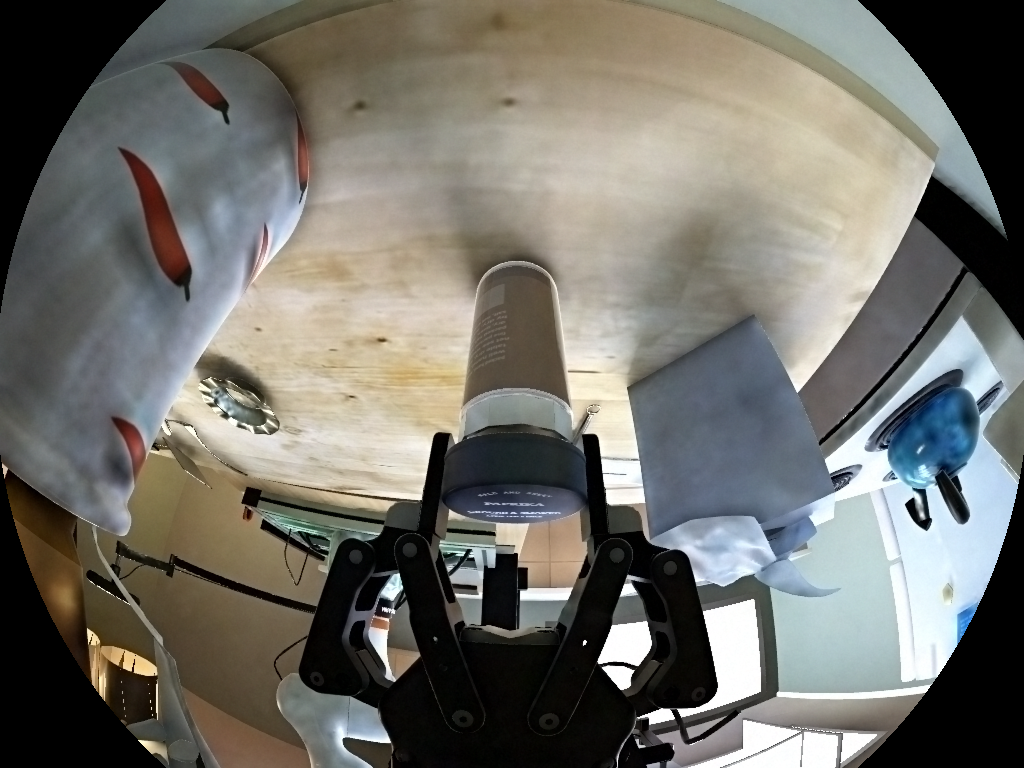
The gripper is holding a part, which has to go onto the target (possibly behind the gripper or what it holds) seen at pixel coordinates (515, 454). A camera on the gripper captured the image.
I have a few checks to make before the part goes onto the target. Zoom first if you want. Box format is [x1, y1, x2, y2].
[390, 330, 620, 560]
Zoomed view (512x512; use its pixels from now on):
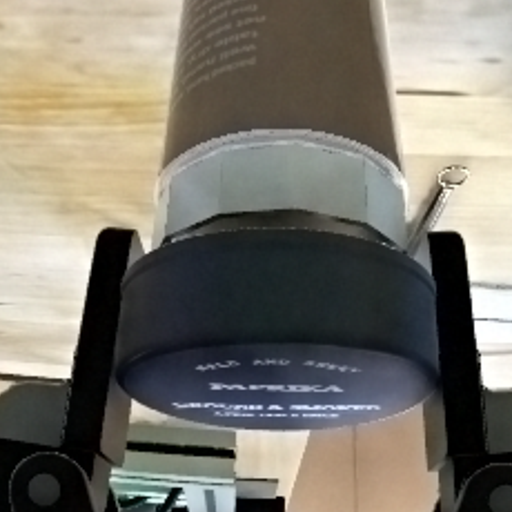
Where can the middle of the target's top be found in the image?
(280, 277)
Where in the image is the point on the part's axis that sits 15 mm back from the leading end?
(276, 388)
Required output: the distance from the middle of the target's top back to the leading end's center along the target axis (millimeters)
6.8 mm
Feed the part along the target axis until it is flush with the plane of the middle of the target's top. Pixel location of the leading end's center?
(279, 265)
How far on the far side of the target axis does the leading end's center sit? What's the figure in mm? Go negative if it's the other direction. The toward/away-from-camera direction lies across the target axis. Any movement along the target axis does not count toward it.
-4.7
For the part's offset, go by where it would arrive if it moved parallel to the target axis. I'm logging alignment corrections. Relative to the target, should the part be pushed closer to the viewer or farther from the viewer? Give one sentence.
It should be pushed farther from the viewer.
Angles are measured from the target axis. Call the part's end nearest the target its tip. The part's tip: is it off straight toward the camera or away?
Toward, by 2°.
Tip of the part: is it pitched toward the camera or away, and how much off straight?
Toward, 2°
